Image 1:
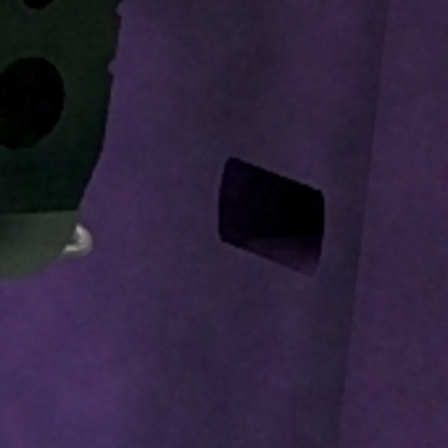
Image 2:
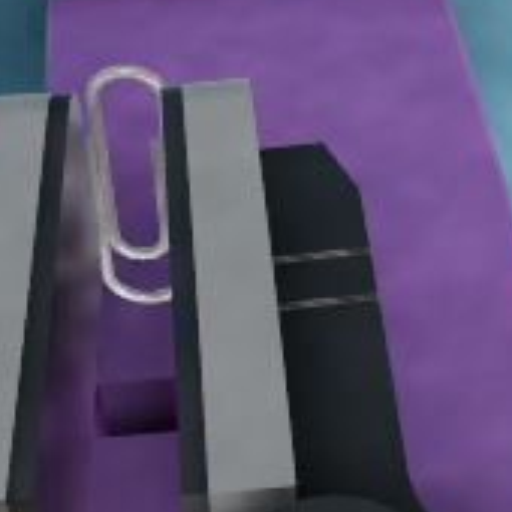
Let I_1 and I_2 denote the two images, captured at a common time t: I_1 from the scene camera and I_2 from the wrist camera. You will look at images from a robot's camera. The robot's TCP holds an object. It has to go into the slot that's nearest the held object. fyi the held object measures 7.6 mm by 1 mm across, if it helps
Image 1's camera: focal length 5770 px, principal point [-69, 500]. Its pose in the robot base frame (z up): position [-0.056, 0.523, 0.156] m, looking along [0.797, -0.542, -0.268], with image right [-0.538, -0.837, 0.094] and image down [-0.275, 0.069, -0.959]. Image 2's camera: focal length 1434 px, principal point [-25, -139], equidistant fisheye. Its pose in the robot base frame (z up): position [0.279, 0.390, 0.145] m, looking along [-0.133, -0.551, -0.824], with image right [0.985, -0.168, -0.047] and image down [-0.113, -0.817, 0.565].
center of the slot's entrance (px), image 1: [270, 216]
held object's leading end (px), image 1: [83, 232]
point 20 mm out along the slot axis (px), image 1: [44, 228]
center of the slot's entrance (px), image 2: [156, 405]
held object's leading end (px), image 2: [148, 300]
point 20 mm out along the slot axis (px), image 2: [138, 280]
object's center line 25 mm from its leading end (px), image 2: [122, 103]
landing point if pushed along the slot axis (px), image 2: [162, 399]
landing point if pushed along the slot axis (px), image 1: [265, 223]

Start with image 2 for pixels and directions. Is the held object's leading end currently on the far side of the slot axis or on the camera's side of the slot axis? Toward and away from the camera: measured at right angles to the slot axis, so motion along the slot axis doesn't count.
far side

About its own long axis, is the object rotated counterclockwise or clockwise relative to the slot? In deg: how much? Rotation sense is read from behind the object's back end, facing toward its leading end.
clockwise, 8 degrees

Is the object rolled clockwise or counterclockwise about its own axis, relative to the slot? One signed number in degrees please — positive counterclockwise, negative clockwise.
-8

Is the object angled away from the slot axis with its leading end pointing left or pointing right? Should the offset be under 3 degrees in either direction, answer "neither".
neither
